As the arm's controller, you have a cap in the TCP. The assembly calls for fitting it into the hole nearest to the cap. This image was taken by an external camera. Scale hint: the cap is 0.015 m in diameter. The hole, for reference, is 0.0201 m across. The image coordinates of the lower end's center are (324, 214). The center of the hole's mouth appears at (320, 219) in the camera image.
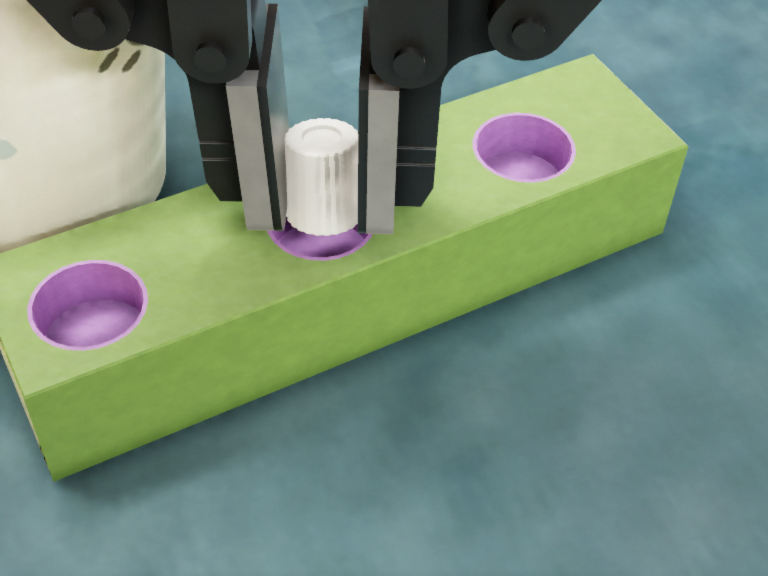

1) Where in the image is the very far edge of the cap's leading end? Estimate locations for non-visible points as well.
(324, 193)

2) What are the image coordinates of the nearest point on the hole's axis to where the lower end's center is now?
(320, 213)

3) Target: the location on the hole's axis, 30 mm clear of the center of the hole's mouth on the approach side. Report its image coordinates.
(318, 101)

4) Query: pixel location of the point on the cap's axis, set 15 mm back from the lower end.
(322, 148)

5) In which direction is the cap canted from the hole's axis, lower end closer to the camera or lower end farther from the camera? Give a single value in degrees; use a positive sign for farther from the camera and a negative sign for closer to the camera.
-11

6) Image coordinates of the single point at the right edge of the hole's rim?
(372, 218)

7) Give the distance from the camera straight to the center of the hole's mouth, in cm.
22.9 cm

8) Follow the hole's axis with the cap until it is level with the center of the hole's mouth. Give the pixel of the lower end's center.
(324, 221)

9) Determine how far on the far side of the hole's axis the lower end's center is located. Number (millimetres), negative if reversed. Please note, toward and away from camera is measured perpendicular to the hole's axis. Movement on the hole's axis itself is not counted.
0

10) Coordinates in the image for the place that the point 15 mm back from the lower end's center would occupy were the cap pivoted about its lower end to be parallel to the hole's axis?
(323, 158)

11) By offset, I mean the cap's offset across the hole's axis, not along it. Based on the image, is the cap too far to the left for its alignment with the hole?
No

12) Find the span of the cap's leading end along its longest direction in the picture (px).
77 px

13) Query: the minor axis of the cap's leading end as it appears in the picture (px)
43 px

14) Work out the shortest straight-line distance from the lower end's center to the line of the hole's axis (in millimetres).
1 mm
